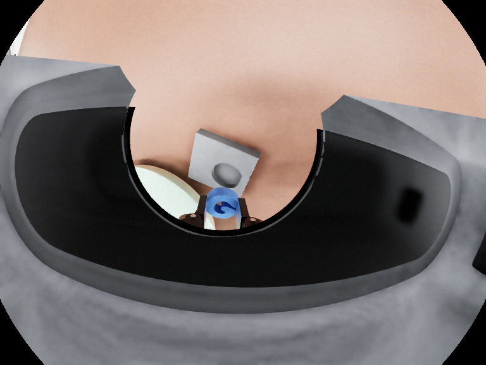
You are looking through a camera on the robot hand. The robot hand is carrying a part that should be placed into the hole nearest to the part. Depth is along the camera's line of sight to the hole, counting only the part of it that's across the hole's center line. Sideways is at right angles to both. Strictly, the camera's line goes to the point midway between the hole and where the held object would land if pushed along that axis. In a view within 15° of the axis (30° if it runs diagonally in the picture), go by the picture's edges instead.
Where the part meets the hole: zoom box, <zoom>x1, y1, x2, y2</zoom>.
<zoom>180, 130, 280, 230</zoom>
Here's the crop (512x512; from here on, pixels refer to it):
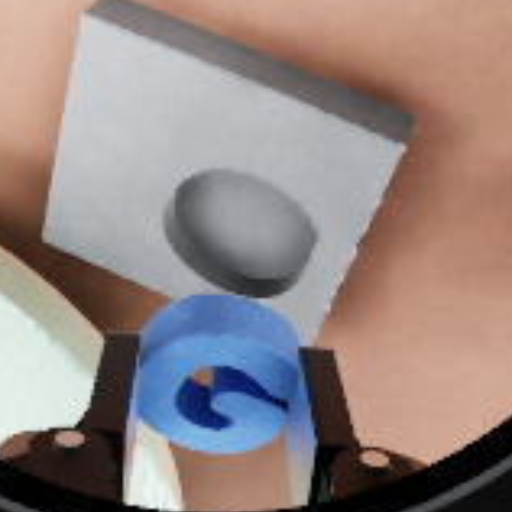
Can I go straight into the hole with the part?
Not yet. Swing the part's rear end 16° left and 9° farther from the camera, pivoting on its leading end. Move the part 7.4 mm left. Then slide it straight in.
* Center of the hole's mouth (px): (238, 233)
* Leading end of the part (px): (217, 352)
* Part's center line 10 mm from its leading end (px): (216, 388)
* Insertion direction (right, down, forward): [0.24, -0.60, 0.76]
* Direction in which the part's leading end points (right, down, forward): [-0.07, -0.60, 0.79]
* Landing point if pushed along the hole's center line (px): (268, 248)
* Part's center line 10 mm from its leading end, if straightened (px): (200, 388)
